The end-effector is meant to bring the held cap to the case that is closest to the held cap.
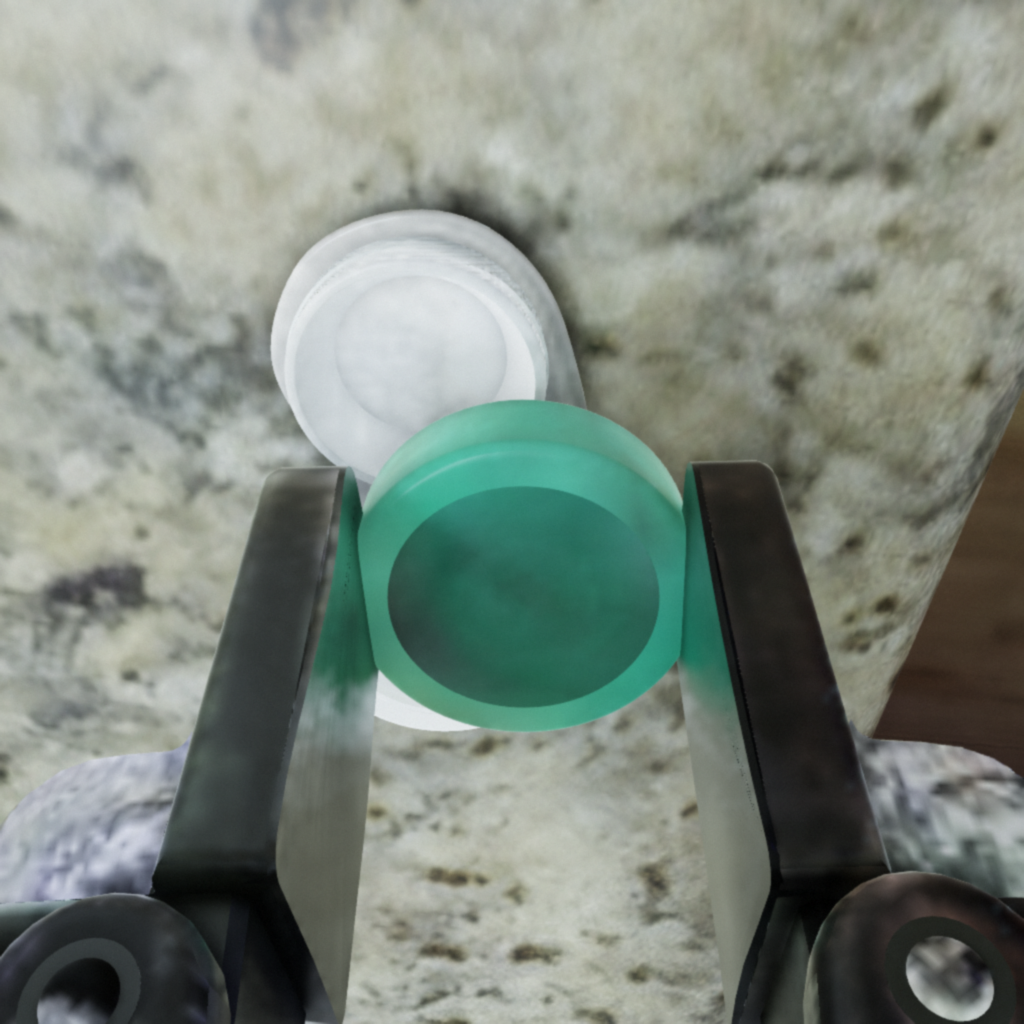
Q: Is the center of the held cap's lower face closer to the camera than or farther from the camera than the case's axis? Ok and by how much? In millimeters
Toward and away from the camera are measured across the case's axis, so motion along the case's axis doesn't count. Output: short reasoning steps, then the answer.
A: Leading end at (523, 547), case at (415, 386)
Gap along the axis ≈ 16.0 mm
Pushed straight on, it lands at (524, 457)
Its miss has a component of 59.4 px farther from the camera
Scale that way ≈ 8.32 px/mm
Offset = 59.4 / 8.32 = 7.1 mm
Answer: 7.1 mm farther
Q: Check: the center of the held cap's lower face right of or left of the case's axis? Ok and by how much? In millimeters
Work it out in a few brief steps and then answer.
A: Leading end at (523, 547), case at (415, 386)
Gap along the axis ≈ 16.0 mm
Pushed straight on, it lands at (524, 457)
Its miss has a component of 115.2 px right
Scale that way ≈ 9.6 px/mm
Offset = 115.2 / 9.6 = 12.0 mm
Answer: 12.0 mm right
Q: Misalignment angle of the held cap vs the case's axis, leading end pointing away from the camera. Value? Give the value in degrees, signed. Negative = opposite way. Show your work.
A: Leading end at (523, 547)
10 mm back along its center line: (523, 610)
If it were straight, that would be at (522, 617)
The difference has a component of 6.2 px closer to the camera
At about 8.93 px/mm, that's 6.2 / 8.93 = 0.7 mm
Its back end leans asin(0.7 / 10) = 4° that way, so its leading end points farther from the camera
Answer: 4
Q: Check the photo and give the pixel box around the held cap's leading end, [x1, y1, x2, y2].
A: [360, 397, 688, 674]
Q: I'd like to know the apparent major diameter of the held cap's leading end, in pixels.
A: 328
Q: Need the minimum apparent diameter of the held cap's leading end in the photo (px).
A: 275
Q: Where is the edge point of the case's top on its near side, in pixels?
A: (422, 260)
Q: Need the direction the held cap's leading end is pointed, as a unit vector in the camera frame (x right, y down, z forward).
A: [0.01, -0.51, 0.86]
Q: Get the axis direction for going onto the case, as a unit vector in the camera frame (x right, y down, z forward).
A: [0.02, -0.57, 0.82]
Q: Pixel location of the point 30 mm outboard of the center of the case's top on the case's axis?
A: (380, 568)
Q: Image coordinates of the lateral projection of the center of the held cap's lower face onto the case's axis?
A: (399, 471)
